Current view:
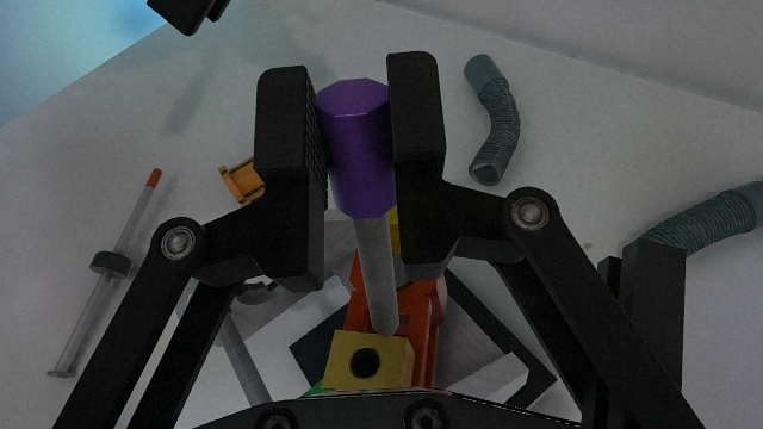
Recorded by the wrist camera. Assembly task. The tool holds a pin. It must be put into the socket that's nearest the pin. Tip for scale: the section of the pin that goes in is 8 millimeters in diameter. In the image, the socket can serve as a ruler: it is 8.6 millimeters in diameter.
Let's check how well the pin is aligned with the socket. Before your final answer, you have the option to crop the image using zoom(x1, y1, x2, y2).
zoom(330, 270, 470, 410)
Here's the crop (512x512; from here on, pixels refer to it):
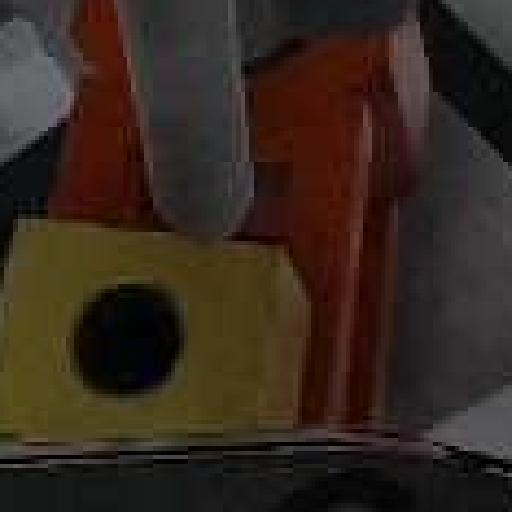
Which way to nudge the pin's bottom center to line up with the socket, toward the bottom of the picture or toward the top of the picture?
Down
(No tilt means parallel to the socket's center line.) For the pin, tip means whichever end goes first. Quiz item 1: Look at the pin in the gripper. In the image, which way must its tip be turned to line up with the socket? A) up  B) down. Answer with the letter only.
A
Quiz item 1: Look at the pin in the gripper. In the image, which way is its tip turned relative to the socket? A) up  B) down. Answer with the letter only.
B
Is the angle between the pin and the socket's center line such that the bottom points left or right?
Left
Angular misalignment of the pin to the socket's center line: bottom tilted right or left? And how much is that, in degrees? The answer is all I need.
Left, 7 degrees
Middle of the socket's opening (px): [127, 338]
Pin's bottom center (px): [207, 218]
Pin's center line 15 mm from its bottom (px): [191, 110]
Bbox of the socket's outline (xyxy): [74, 284, 179, 393]
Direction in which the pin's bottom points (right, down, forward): [0.09, 0.72, 0.68]
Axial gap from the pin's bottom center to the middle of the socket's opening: 6.6 mm
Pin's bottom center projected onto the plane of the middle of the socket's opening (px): [222, 246]
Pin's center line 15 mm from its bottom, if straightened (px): [166, 146]
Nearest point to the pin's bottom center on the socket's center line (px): [106, 313]
